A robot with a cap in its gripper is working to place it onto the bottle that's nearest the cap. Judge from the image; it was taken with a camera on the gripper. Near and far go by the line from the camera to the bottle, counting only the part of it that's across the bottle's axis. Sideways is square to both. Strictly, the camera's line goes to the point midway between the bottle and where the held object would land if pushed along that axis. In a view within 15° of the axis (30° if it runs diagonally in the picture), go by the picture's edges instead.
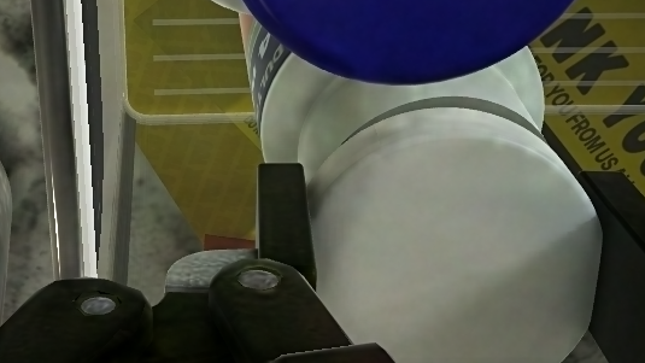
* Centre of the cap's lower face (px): (437, 245)
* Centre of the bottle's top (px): (435, 206)
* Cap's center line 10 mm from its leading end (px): (448, 276)
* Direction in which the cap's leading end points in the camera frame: [0.01, -0.33, 0.95]
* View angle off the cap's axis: 28°
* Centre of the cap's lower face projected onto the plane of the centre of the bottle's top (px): (428, 220)
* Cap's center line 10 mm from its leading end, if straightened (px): (453, 287)
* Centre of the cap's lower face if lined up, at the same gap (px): (445, 231)

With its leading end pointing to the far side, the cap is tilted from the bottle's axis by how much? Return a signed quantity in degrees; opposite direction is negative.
12

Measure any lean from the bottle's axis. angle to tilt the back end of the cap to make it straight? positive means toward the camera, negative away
-12°

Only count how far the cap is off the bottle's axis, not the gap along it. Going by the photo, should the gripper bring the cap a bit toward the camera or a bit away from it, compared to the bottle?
A bit toward the camera, 2.3 mm.

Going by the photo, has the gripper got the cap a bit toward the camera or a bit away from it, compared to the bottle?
A bit away from the camera, 2.3 mm.

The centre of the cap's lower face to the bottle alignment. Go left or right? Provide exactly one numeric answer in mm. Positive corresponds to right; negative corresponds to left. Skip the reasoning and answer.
2.0

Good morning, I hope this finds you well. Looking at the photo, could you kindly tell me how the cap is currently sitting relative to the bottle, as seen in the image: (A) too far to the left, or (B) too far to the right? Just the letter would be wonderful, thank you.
A
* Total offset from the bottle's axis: 3.0 mm
